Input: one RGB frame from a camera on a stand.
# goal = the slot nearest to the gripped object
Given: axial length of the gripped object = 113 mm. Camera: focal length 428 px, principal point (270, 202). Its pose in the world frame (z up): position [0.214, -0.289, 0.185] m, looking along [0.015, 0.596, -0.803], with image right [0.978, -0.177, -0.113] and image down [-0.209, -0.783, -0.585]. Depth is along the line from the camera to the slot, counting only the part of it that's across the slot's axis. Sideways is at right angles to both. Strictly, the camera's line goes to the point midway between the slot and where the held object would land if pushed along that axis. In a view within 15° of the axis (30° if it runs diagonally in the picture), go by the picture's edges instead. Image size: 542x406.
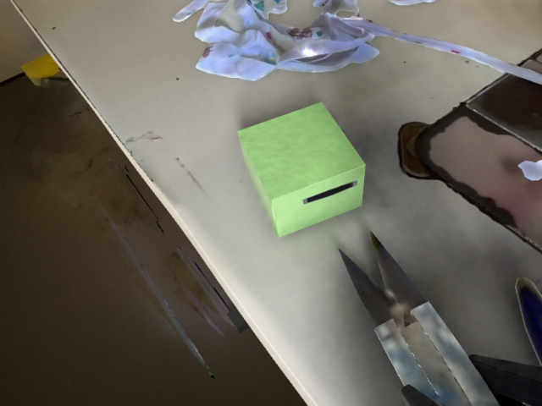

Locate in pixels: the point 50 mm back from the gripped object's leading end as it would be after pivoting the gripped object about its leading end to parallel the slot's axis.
(414, 340)

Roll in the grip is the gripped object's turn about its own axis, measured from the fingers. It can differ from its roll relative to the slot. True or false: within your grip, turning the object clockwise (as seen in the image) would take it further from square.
False

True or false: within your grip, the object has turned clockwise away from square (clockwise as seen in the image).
False

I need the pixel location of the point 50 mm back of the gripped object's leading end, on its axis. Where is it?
(416, 338)

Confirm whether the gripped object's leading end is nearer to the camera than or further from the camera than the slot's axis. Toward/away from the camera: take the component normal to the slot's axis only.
further

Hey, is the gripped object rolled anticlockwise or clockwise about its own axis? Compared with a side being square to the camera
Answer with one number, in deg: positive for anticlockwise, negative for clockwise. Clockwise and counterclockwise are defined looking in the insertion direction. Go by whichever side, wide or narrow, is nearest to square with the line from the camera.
-5

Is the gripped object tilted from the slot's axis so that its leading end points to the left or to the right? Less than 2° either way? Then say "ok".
ok

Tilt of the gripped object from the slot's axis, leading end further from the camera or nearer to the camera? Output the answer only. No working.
further

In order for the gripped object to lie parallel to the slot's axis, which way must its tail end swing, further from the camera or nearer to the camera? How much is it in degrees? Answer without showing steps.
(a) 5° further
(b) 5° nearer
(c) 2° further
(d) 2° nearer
c

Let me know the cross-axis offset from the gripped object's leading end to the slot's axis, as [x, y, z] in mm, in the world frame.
[0.0, 0.0, 5.3]

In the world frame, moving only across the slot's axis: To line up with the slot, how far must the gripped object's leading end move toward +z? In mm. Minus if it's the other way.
5

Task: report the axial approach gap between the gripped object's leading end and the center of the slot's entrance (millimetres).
24 mm

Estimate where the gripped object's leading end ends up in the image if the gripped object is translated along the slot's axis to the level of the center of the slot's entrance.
(330, 199)

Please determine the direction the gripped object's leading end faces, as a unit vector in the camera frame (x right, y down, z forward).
[-0.35, -0.70, 0.62]

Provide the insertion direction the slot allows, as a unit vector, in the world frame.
[-0.18, 0.98, 0.00]

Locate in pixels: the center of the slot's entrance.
(330, 192)

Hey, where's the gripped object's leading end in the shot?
(353, 238)

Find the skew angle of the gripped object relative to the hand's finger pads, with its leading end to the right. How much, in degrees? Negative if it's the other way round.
1

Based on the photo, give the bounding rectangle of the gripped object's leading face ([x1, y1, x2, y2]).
[336, 229, 370, 248]
